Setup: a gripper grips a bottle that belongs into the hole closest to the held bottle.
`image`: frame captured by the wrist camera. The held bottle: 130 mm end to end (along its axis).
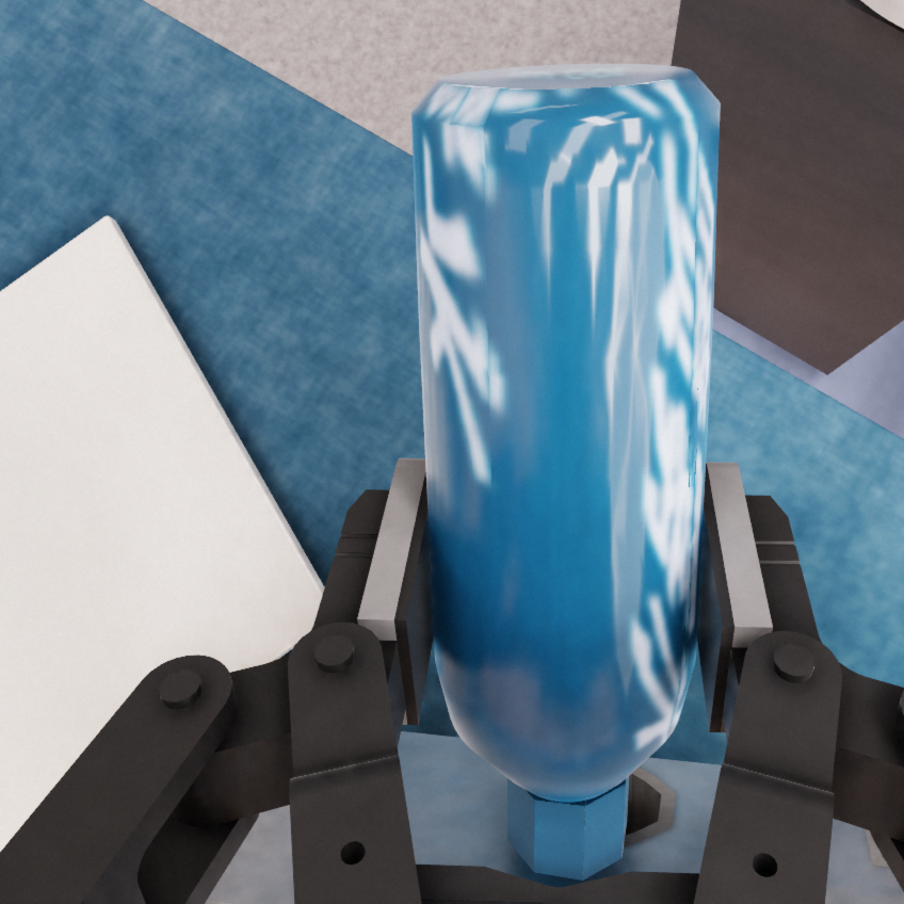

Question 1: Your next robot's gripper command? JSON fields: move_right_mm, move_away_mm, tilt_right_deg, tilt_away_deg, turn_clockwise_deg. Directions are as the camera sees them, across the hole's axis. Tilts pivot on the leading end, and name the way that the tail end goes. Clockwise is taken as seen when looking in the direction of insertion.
{"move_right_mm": 6.3, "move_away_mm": 15.4, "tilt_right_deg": 0, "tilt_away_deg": 12, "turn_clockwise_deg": 0}
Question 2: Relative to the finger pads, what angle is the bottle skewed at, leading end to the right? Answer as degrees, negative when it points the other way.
0
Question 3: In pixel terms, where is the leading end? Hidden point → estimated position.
(568, 831)
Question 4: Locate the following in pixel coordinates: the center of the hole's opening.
(602, 800)
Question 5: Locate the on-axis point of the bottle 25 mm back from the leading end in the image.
(568, 716)
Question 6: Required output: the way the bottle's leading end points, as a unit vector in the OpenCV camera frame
[0.01, 0.94, 0.35]
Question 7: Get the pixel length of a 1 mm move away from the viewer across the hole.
3.0
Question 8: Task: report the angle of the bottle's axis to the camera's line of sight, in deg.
45
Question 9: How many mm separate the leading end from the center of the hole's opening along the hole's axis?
3 mm
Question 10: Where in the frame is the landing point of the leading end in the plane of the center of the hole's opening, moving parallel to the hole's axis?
(567, 849)
